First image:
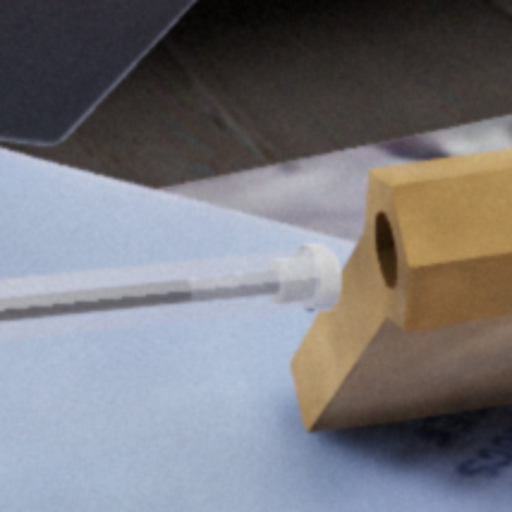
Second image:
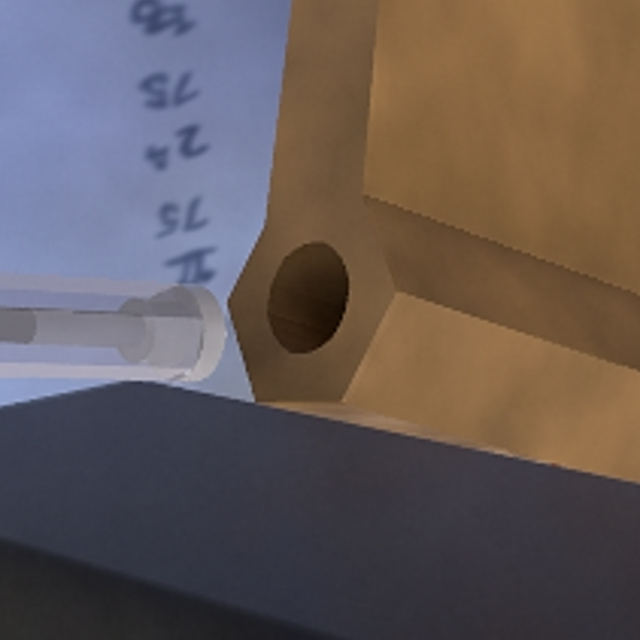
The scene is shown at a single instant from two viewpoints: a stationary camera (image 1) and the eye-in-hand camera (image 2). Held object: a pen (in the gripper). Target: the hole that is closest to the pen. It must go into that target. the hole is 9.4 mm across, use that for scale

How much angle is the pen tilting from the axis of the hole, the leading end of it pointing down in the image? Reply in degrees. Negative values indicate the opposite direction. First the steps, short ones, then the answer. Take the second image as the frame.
Leading end at [199, 333]
10 mm back along its center line: [105, 329]
If it were straight, that would be at [107, 306]
The difference has a component of 22.3 px down in the image
At about 12.83 px/mm, that's 22.3 / 12.83 = 1.7 mm
Its rear end leans asin(1.7 / 10) = 10° that way, so its leading end points up in the image
Answer: -10

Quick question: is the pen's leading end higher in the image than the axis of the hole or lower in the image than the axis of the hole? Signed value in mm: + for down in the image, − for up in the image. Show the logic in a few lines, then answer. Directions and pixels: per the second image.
Leading end at [199, 333], hole at [307, 297]
Gap along the axis ≈ 8.4 mm
Pushed straight in, it lands at [272, 354]
Its miss has a component of 64.9 px down in the image
Scale that way ≈ 12.06 px/mm
Offset = 64.9 / 12.06 = 5.4 mm
Answer: 5.4

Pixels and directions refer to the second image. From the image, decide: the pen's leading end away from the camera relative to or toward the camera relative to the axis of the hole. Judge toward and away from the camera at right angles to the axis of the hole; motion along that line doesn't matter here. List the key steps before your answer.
The second image: leading end at [199, 333], hole at [307, 297]
The first image: leading end at [330, 276], hole at [386, 250]
Let g be the gap along the axis, d the offset away from the second image's camera, and s the offset downward in the second image
s ≈ 5.4 mm
In the second image it looks 7.6 mm out along the axis: 0.72 g + 0.69 d - 0.01 s = 7.6
In the first image it looks 2.1 mm across the axis (down is positive): 1.0 d - 0.04 s = 2.1
Solving: g = 8.4 mm, d = 2.3 mm
Answer: away

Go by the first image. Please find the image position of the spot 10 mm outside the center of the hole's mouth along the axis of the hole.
[304, 262]

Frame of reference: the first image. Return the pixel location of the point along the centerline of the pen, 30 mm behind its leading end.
[89, 301]

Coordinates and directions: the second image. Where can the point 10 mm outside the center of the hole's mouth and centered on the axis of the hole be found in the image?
[221, 269]

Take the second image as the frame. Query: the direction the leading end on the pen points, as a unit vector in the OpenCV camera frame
[0.79, 0.16, 0.59]

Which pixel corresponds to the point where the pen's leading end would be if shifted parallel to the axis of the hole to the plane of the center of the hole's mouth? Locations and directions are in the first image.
[400, 265]

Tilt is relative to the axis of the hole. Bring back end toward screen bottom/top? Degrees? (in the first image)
Toward screen bottom, 3°

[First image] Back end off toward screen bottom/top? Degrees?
Toward screen top, 3°
